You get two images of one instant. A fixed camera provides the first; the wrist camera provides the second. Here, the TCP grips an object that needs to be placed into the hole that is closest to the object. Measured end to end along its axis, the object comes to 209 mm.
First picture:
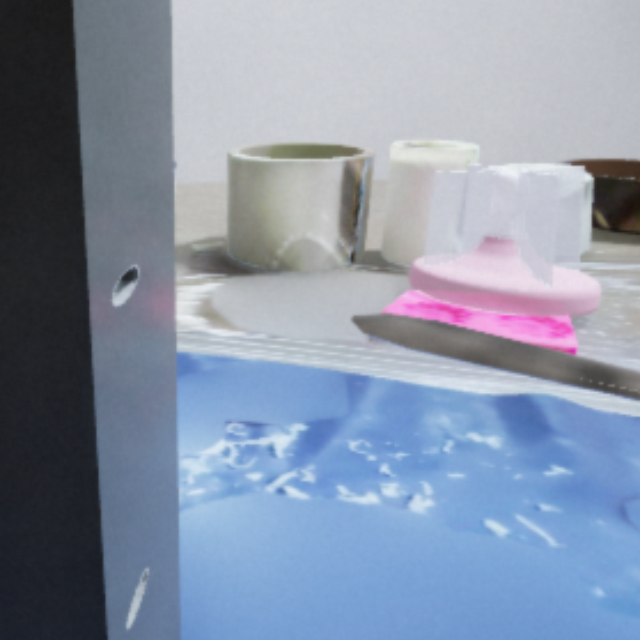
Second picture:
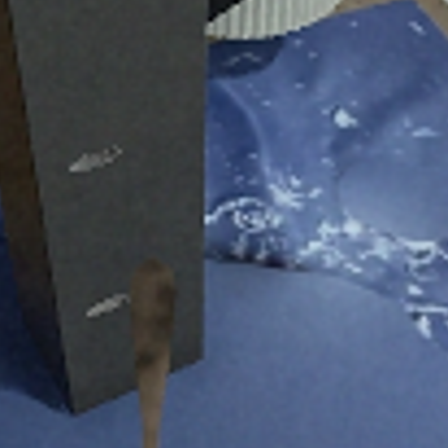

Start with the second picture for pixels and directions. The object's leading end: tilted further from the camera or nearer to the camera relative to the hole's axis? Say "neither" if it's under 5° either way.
further
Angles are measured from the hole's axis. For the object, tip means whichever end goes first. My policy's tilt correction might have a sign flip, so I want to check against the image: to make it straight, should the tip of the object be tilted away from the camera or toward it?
The tip should be tilted toward the camera.
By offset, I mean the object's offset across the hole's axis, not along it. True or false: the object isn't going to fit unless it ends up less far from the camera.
True
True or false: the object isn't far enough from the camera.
False
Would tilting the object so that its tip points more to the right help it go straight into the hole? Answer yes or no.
no
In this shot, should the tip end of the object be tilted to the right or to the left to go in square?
It should be tilted to the left.
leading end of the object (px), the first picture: (353, 317)
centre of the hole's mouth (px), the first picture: (126, 285)
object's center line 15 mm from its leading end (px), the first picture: (478, 347)
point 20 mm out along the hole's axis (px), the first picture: (273, 295)
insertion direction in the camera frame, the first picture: [-0.97, -0.06, 0.25]
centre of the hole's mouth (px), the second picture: (95, 159)
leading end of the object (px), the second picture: (153, 257)
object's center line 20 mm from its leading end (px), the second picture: (152, 334)
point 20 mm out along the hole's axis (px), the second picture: (133, 218)
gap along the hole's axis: 30.2 mm
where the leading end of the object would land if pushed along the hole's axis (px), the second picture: (94, 167)
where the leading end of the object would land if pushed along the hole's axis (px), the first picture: (126, 300)
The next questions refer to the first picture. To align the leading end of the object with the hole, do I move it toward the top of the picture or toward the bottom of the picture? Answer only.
up
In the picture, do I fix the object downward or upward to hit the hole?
Fix it upward in the picture.
